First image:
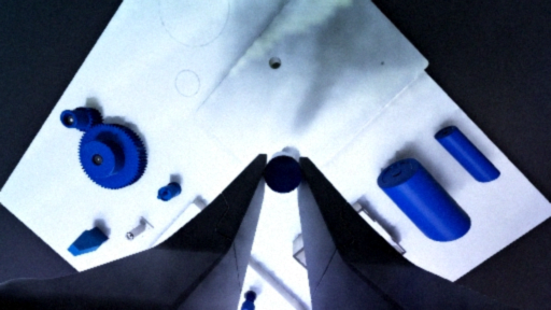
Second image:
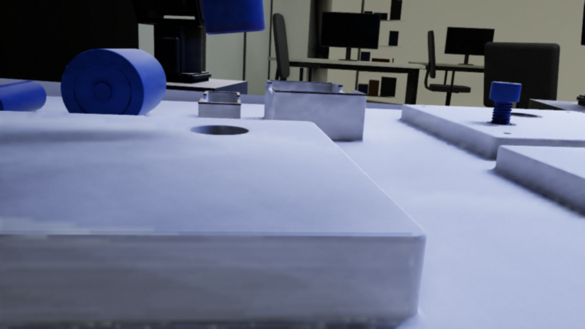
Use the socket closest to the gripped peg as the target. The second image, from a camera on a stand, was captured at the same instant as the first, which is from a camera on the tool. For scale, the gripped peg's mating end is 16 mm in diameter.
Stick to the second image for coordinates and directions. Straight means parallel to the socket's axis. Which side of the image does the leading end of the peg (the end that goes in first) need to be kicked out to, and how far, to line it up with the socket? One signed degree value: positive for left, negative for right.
7°
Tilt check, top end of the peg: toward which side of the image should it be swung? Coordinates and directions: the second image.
Right
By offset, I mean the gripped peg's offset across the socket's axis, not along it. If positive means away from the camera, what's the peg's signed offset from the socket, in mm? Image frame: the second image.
-3.8 mm
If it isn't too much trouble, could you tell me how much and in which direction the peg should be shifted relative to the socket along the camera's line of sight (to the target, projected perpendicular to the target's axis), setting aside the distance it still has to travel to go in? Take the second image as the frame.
3.8 mm away from the camera
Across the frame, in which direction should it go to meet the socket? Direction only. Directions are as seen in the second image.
left
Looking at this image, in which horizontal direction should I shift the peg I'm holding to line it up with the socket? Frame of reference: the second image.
To the left.
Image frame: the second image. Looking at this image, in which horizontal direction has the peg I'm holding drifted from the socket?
To the right.
